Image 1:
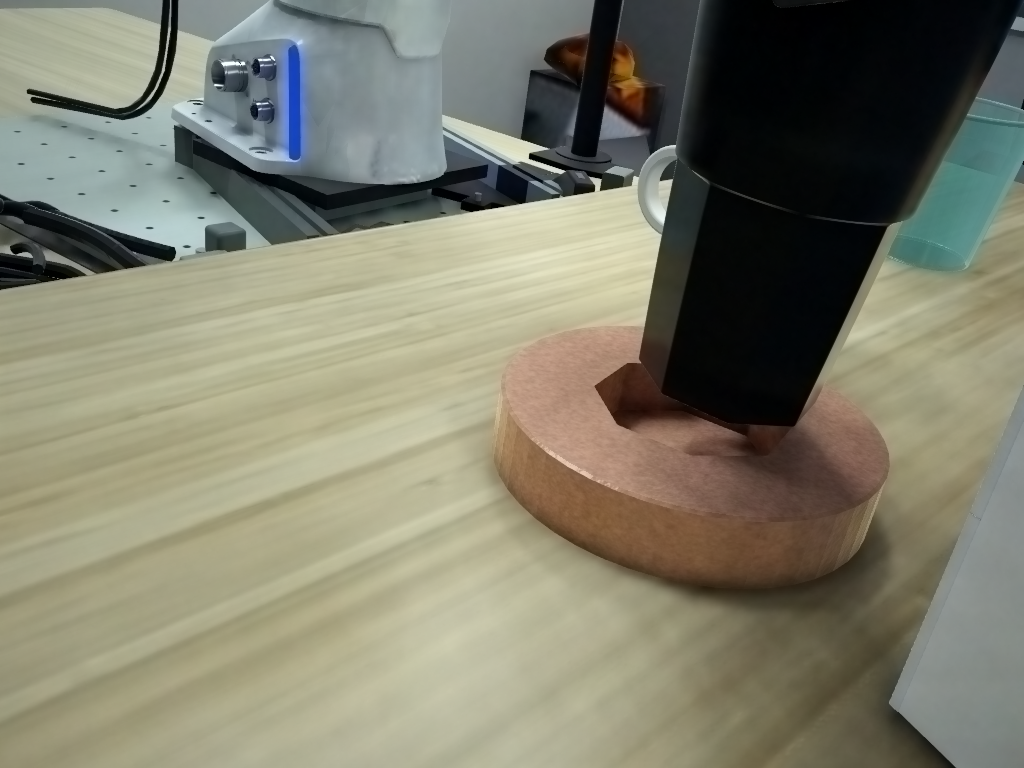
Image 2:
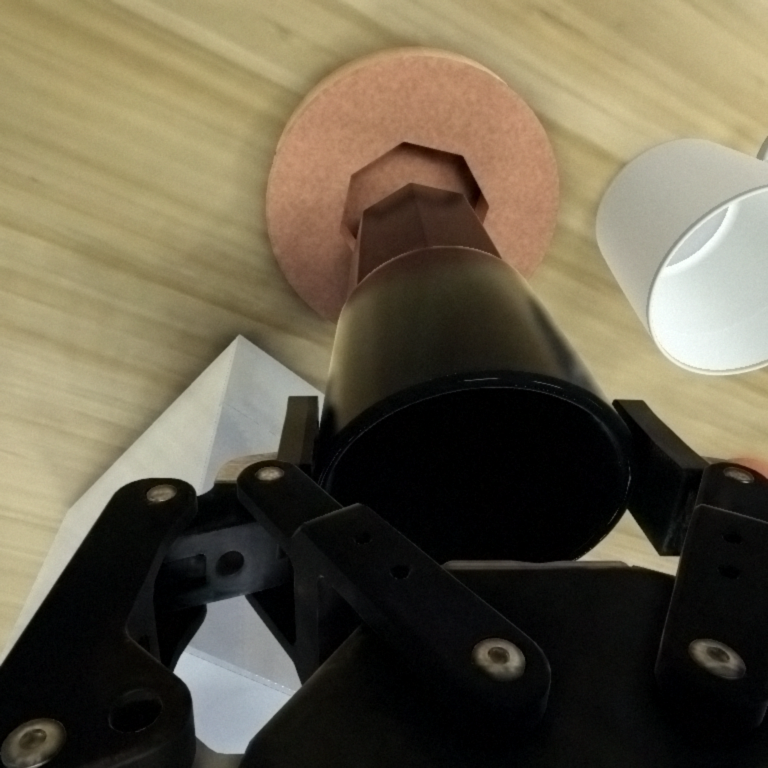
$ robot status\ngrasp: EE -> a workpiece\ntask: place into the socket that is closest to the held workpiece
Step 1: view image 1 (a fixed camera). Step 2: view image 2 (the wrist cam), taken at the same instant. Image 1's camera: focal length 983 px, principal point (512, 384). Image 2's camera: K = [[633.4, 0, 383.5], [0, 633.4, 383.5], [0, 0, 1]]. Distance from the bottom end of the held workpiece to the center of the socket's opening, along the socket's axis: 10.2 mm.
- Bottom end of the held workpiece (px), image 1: (726, 381)
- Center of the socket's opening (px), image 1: (692, 405)
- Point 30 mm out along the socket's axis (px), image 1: (715, 316)
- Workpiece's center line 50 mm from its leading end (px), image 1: (777, 224)
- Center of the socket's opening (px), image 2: (413, 219)
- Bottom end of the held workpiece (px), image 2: (418, 247)
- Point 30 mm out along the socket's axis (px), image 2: (421, 249)
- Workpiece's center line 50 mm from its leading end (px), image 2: (433, 316)
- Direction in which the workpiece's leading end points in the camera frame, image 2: [-0.06, -0.63, 0.78]
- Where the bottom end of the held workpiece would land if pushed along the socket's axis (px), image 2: (416, 237)
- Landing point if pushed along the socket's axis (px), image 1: (718, 411)

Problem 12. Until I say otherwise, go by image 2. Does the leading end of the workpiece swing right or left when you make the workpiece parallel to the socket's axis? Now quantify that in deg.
Left, 1°

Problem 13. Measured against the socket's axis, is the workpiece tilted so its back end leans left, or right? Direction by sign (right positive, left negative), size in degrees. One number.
-1

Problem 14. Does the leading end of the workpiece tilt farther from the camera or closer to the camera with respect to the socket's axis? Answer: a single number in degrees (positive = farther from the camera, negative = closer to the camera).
-3

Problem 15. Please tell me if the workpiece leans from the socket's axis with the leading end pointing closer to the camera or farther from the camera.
Closer

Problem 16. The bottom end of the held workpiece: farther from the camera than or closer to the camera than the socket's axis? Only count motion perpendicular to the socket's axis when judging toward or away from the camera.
Farther

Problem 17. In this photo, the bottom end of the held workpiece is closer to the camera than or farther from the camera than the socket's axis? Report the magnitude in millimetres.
Farther, 7.8 mm
